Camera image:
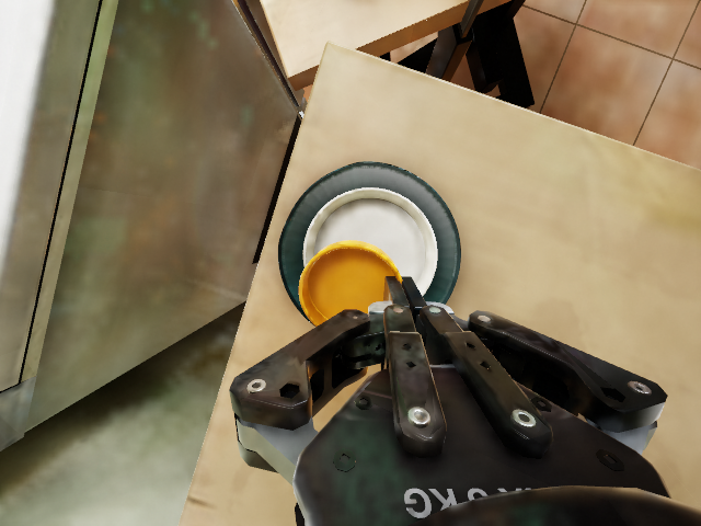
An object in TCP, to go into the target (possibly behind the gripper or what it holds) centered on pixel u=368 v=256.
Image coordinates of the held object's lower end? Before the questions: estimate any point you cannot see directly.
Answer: (352, 286)
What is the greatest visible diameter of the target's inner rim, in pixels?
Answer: 127 px
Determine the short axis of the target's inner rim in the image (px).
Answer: 125 px
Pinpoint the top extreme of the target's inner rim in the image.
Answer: (369, 191)
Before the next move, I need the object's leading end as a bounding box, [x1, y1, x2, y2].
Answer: [304, 239, 401, 328]
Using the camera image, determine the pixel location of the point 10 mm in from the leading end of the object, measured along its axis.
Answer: (350, 293)
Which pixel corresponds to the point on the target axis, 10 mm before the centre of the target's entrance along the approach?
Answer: (369, 257)
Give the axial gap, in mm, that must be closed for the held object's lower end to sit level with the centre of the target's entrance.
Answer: Unclear from nearly end-on: about 20 to 42 mm. A look from the side would help.
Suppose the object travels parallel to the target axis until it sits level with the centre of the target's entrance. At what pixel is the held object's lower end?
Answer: (354, 277)
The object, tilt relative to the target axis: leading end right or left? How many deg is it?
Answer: right, 2 degrees
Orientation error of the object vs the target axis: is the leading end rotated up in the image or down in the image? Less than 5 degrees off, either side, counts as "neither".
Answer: up
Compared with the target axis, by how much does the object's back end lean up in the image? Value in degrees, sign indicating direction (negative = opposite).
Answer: -12
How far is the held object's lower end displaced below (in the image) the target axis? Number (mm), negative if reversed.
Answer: 14.9
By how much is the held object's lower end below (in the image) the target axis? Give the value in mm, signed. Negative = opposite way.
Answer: 14.9
